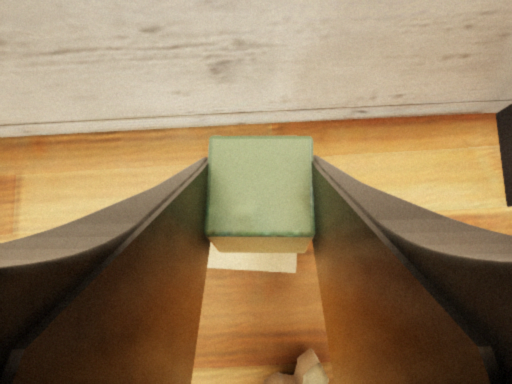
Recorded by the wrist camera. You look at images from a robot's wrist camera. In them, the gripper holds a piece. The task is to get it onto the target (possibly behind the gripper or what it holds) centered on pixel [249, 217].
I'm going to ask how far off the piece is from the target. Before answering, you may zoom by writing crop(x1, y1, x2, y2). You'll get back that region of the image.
crop(130, 100, 350, 320)
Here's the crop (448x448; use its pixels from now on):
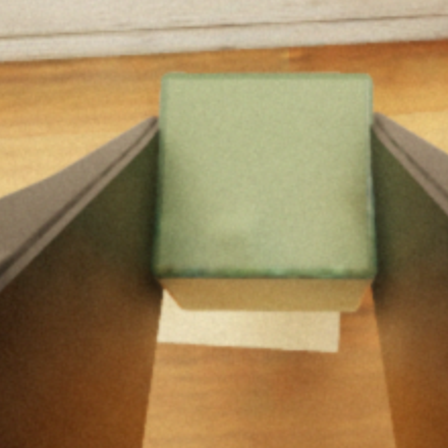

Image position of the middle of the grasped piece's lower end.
[269, 225]

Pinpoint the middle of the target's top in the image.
[242, 238]

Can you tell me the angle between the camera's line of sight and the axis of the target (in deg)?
7

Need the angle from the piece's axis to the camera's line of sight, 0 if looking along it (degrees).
14

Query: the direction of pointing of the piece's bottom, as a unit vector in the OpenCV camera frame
[0.03, 0.29, 0.96]

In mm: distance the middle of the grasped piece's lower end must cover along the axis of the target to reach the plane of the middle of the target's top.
Can't tell exactly from nearly end-on: roughly 27 to 45 mm. A look from the side would help.

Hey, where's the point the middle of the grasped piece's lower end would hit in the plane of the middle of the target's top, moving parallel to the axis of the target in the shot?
[270, 244]

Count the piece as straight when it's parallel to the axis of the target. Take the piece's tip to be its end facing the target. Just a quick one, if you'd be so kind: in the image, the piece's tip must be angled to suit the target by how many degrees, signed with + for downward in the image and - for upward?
-7°

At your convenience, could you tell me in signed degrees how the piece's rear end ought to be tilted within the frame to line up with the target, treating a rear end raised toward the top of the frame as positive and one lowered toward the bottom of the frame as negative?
-7°

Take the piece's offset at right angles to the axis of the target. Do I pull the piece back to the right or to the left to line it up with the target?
left

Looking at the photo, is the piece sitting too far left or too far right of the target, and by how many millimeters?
Too far right, 6 mm

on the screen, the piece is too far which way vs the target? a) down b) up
a

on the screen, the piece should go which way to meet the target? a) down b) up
b

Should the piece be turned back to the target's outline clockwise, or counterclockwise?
clockwise

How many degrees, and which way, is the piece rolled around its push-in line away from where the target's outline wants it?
2° counterclockwise.

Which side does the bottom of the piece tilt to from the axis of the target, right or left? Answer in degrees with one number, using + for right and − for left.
+1
